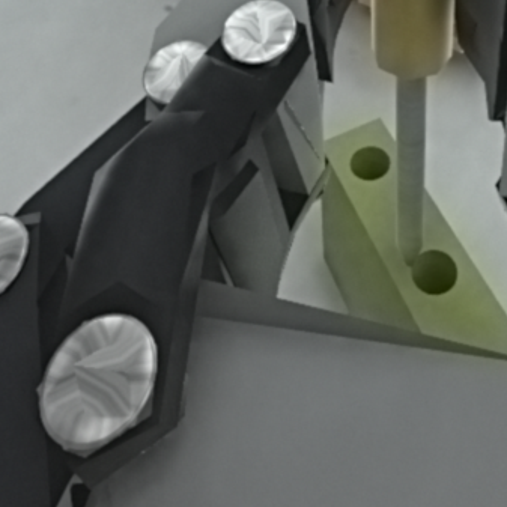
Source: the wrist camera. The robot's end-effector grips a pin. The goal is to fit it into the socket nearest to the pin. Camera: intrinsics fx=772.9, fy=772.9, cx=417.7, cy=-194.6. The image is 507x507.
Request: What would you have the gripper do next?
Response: Move the pin 6 mm to the right. Then slide it straight in.
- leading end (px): (409, 263)
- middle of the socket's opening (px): (434, 271)
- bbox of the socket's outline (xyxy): [411, 249, 457, 295]
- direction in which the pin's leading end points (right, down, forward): [-0.01, 0.91, 0.42]
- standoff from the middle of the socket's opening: 1 mm
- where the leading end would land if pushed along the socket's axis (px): (409, 267)
